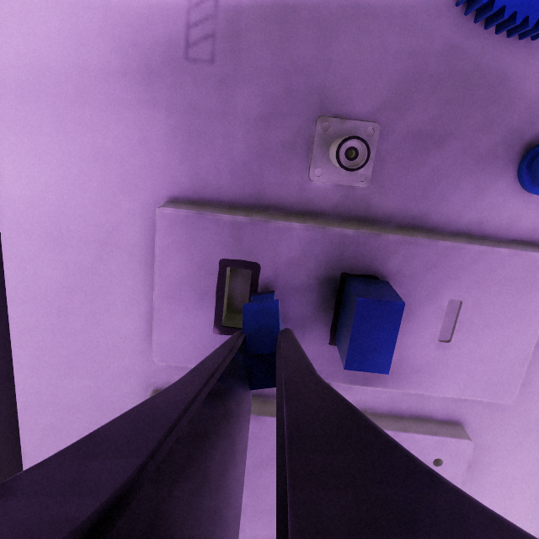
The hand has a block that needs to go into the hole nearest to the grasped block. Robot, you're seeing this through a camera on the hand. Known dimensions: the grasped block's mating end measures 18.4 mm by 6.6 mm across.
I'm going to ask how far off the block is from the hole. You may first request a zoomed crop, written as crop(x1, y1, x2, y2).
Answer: crop(210, 240, 370, 400)
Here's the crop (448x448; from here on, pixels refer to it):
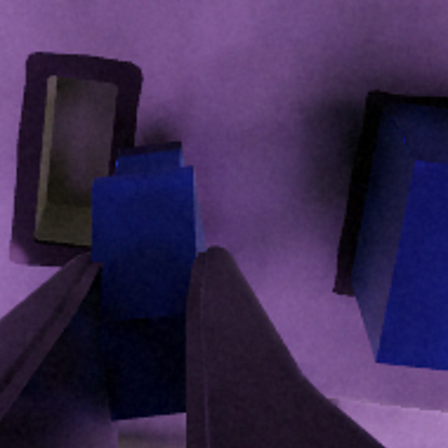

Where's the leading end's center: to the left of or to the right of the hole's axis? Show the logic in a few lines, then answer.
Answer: Leading end at [164, 223], hole at [74, 165]
Gap along the axis ≈ 2.3 mm
Pushed straight in, it lands at [164, 214]
Its miss has a component of 97.1 px to the right
Scale that way ≈ 9.34 px/mm
Offset = 97.1 / 9.34 = 10.4 mm
=> Right

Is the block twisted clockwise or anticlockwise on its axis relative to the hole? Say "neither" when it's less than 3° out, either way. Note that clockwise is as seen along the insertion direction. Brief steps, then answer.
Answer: Across its leading end, its midline runs from [133, 227] to [194, 220]
Matched to the hole, that would run from [133, 220] to [194, 227]
So it's rolled about 16° anticlockwise
=> Anticlockwise

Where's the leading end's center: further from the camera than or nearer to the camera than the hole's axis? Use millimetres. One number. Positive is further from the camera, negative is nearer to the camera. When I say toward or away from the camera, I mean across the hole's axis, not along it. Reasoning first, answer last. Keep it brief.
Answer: Leading end at [164, 223], hole at [74, 165]
Gap along the axis ≈ 2.3 mm
Pushed straight in, it lands at [164, 214]
Its miss has a component of 33.8 px further from the camera
Scale that way ≈ 8.59 px/mm
Offset = 33.8 / 8.59 = 3.9 mm
=> 3.9

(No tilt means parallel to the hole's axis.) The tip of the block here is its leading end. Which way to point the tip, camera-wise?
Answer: Away from the camera.

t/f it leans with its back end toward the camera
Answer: false

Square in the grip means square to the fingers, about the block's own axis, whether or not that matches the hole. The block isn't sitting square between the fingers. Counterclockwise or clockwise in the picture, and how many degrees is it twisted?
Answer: Counterclockwise, 4°

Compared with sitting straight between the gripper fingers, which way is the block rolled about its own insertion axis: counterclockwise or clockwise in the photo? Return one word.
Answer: counterclockwise

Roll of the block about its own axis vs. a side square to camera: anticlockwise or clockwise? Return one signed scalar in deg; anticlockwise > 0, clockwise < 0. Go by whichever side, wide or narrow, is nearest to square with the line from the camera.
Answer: 13
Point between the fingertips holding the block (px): [151, 283]
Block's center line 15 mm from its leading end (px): [158, 298]
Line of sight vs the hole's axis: 23°
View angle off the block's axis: 28°
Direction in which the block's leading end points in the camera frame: [0.03, -0.34, 0.94]
